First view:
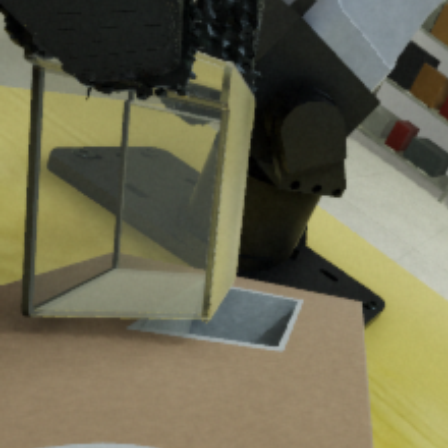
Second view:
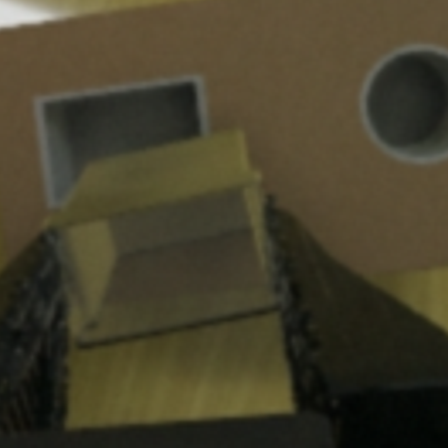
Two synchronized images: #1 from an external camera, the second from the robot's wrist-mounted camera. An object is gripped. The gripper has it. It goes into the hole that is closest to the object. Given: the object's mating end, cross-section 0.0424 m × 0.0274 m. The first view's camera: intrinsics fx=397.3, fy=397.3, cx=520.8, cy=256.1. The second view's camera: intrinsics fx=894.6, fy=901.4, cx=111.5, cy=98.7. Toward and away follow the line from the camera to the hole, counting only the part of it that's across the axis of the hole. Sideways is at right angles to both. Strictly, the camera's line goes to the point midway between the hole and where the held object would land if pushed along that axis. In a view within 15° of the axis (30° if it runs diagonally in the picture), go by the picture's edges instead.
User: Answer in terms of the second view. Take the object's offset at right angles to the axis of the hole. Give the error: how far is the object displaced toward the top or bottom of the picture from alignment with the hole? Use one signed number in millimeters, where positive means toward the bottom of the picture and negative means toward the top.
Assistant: +13 mm
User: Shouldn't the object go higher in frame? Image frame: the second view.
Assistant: Yes
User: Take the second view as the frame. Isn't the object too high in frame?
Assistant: No
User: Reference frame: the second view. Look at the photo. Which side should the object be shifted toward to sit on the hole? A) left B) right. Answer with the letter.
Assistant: A
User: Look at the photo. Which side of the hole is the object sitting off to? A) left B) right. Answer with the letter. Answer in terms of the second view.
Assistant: B
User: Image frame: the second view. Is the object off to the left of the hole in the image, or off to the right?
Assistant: It's off to the right.
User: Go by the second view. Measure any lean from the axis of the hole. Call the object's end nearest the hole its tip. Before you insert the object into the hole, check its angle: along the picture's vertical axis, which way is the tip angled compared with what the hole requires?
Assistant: Up
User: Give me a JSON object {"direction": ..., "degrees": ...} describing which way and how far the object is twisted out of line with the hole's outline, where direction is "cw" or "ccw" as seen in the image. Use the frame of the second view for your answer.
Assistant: {"direction": "ccw", "degrees": 6}
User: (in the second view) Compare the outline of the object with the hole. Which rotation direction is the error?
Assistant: Counterclockwise
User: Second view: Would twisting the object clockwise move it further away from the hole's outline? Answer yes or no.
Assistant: No
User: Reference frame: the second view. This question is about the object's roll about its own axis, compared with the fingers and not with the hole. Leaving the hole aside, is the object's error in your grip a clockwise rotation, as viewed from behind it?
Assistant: No
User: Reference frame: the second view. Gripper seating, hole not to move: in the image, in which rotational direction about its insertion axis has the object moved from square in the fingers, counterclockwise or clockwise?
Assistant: Counterclockwise
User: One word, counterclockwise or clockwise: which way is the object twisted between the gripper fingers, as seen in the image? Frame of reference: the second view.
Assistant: counterclockwise
